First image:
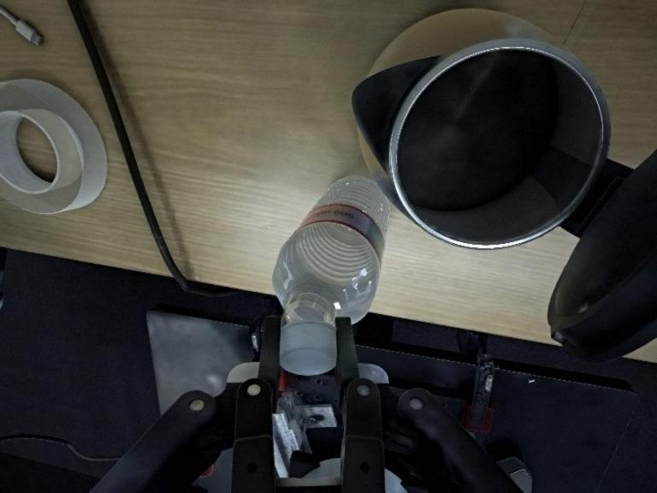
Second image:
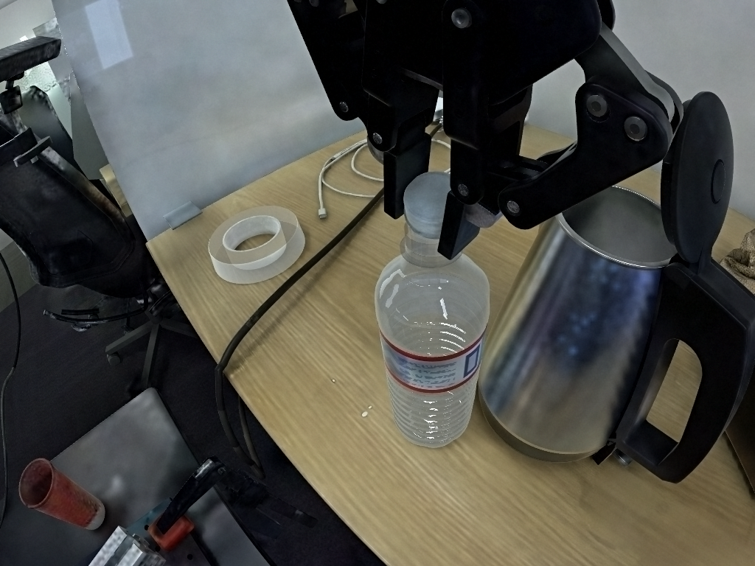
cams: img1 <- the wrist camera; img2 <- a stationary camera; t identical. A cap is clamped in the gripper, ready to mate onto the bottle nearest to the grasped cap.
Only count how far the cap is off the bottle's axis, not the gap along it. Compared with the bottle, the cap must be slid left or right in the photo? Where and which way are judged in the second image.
Left
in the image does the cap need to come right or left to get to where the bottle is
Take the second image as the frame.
left
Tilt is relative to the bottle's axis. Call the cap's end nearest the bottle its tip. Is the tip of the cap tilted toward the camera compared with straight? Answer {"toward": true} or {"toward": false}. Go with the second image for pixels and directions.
{"toward": false}
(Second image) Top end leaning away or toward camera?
toward
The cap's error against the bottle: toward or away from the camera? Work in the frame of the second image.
Toward
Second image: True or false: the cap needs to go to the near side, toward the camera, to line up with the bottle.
False
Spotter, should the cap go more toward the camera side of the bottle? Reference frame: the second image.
No
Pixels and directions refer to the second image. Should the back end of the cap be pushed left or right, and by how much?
Right, 3°
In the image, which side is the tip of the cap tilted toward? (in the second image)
Right
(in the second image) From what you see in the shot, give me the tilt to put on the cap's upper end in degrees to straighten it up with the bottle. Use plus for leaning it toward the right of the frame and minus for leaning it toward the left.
3°
